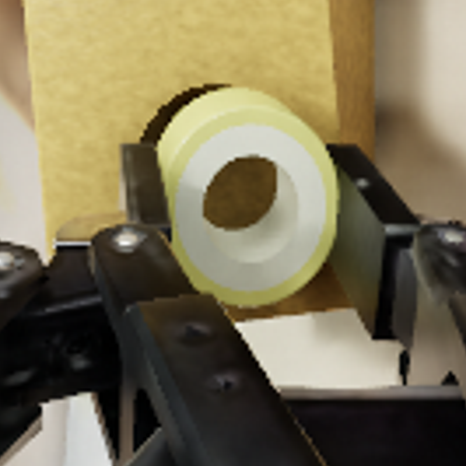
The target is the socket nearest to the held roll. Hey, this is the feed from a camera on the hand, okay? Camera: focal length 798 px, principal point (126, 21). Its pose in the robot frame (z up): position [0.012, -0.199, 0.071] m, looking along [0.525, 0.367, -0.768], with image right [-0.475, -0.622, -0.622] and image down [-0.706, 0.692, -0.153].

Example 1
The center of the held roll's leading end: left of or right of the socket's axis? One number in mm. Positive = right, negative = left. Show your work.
Leading end at (234, 181), socket at (218, 184)
Gap along the axis ≈ 5.0 mm
Pushed straight in, it lands at (229, 176)
Its miss has a component of 11.0 px right
Scale that way ≈ 4.52 px/mm
Offset = 11.0 / 4.52 = 2.4 mm
Answer: 2.4
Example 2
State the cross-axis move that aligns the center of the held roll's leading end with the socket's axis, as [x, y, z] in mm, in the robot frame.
[-0.1, 2.6, 1.4]
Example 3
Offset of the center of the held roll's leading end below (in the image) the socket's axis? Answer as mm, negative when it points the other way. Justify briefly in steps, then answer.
Leading end at (234, 181), socket at (218, 184)
Gap along the axis ≈ 5.0 mm
Pushed straight in, it lands at (229, 176)
Its miss has a component of 7.3 px up in the image
Scale that way ≈ 4.56 px/mm
Offset = 7.3 / 4.56 = 1.6 mm
Answer: -1.6
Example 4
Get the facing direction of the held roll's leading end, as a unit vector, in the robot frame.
[0.65, 0.29, -0.70]
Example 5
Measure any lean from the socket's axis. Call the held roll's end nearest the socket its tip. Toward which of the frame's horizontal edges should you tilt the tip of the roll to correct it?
Toward the bottom edge
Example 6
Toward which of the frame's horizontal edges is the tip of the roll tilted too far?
Toward the top edge
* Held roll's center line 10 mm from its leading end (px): (243, 199)
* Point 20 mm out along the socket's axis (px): (237, 206)
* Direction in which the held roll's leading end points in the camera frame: [-0.06, -0.15, 0.99]
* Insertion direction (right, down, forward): [-0.07, -0.01, 1.00]
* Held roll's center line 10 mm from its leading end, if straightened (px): (244, 192)
